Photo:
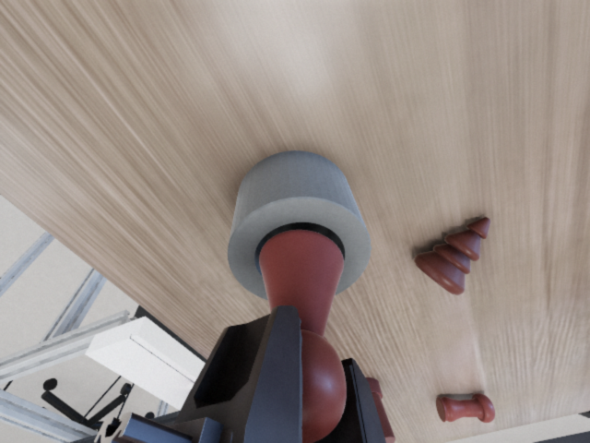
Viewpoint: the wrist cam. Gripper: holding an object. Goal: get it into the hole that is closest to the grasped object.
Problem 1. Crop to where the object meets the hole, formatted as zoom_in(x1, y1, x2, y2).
zoom_in(210, 140, 400, 330)
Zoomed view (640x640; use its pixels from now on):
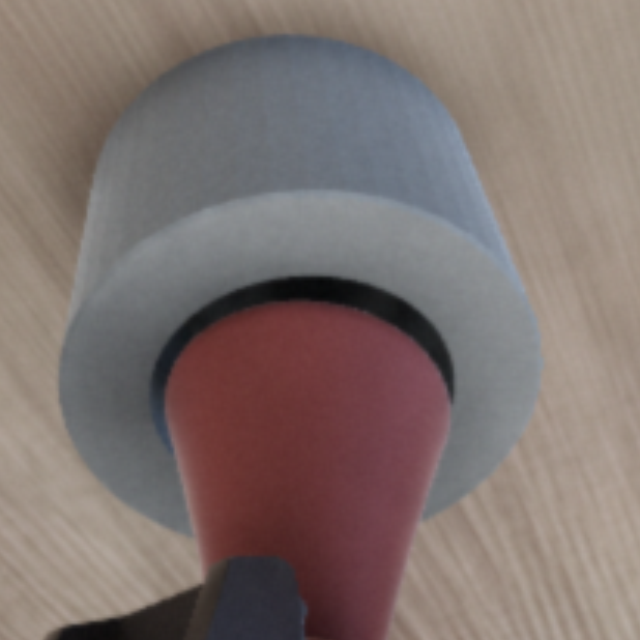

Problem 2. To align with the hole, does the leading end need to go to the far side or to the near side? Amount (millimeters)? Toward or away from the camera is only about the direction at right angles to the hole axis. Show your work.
Leading end at (307, 402), hole at (302, 399)
Gap along the axis ≈ 3.2 mm
Pushed straight in, it lands at (305, 386)
Its miss has a component of 12.1 px to the near side
Scale that way ≈ 5.24 px/mm
Offset = 12.1 / 5.24 = 2.3 mm
Answer: 2.3 mm to the far side

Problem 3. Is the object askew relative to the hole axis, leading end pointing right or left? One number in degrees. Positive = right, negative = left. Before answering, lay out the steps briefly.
Leading end at (307, 402)
20 mm back along its center line: (297, 518)
If it were straight, that would be at (319, 514)
The difference has a component of 21.5 px left
At about 8.18 px/mm, that's 21.5 / 8.18 = 2.6 mm
Its tail end leans asin(2.6 / 20) = 7° that way, so its leading end points right
Answer: 7

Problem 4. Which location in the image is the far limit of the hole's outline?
(313, 501)

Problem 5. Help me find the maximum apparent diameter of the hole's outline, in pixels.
306

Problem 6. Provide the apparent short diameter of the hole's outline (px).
225

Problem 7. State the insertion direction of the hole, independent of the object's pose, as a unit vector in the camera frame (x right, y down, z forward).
[-0.06, -0.59, 0.81]

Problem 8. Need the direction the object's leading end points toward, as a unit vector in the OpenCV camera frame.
[0.07, -0.61, 0.79]

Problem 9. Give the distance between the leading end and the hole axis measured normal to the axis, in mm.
2.4
